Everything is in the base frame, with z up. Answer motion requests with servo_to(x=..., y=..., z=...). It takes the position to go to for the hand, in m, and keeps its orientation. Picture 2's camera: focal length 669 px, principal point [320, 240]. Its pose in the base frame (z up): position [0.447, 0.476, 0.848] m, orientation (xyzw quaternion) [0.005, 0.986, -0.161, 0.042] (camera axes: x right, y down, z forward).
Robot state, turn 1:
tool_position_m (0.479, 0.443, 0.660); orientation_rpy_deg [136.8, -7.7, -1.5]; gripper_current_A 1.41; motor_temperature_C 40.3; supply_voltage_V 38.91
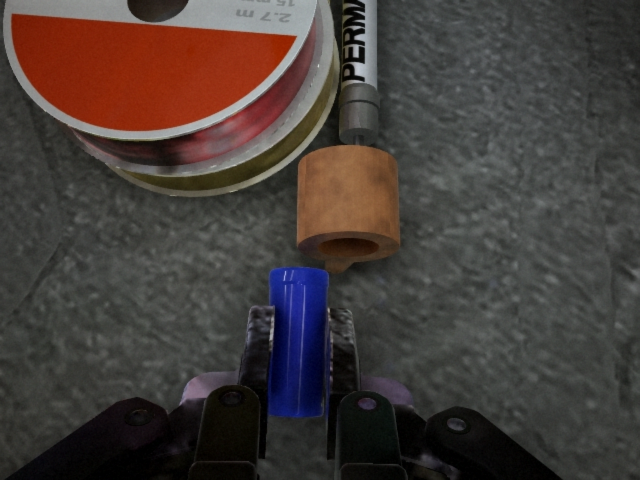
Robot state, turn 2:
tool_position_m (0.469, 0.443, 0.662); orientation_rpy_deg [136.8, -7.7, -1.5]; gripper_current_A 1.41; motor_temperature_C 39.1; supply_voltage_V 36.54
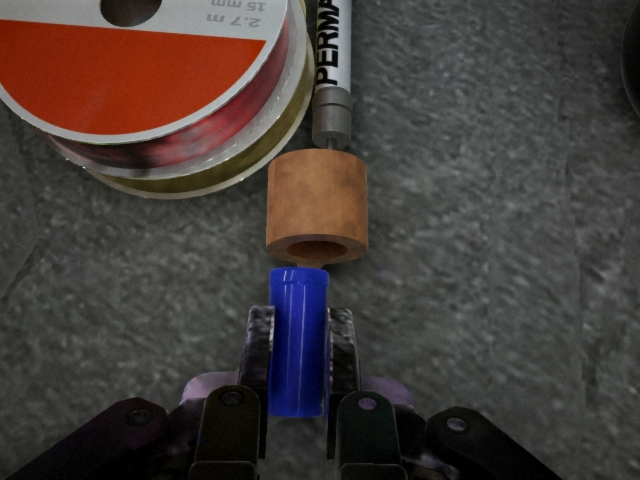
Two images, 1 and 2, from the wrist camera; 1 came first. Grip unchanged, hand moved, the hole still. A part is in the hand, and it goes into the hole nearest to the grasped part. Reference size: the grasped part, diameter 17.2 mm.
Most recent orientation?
[136.8, -7.7, -1.5]
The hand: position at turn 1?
(0.479, 0.443, 0.660)
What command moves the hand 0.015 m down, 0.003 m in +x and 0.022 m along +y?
servo_to(x=0.472, y=0.465, z=0.647)
